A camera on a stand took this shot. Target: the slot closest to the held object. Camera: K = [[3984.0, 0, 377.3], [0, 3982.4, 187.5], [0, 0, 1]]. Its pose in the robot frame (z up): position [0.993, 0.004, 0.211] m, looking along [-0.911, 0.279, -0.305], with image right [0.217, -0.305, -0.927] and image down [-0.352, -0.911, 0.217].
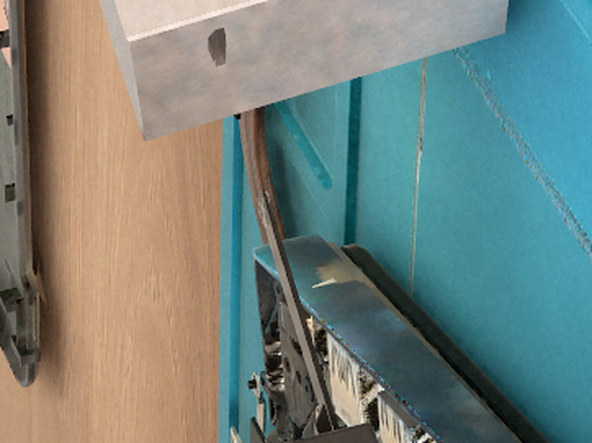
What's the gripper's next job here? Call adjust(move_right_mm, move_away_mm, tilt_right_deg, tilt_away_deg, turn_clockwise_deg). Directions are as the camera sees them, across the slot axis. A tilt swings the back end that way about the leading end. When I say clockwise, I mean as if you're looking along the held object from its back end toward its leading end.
adjust(0.7, 1.8, 1, 5, 0)

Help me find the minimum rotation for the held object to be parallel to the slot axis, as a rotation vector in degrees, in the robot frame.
[3, 0, -4]

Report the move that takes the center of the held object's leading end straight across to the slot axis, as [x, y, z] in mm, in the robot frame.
[-1.5, 0.0, -1.2]

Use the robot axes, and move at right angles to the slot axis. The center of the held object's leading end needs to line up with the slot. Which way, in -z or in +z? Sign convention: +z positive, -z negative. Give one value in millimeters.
-1.2

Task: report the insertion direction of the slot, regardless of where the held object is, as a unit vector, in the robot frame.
[0.00, 1.00, 0.00]
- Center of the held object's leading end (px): (263, 205)
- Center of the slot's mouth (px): (217, 48)
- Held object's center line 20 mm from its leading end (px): (301, 333)
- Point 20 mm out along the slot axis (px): (258, 174)
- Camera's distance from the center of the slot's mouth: 57.3 cm
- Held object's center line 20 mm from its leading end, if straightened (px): (305, 336)
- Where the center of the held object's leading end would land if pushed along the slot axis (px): (211, 45)
